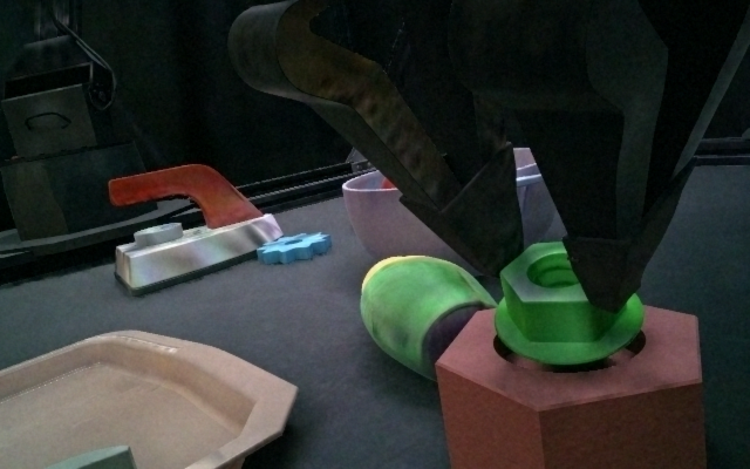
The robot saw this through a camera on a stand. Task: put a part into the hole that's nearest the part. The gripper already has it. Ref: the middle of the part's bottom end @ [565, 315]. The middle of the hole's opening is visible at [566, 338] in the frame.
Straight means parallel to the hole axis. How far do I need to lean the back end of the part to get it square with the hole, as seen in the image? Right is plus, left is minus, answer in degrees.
2°
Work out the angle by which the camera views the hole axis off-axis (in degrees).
66 degrees
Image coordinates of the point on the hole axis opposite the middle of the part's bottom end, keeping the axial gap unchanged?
[563, 315]
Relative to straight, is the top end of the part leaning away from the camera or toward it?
It leans 17 degrees toward the camera.
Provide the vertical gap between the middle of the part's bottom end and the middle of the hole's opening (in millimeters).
5.8 mm
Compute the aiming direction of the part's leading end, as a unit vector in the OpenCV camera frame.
[0.28, 0.84, 0.46]
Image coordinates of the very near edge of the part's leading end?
[572, 366]
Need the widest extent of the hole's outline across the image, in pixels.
153 px
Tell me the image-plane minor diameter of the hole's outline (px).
61 px
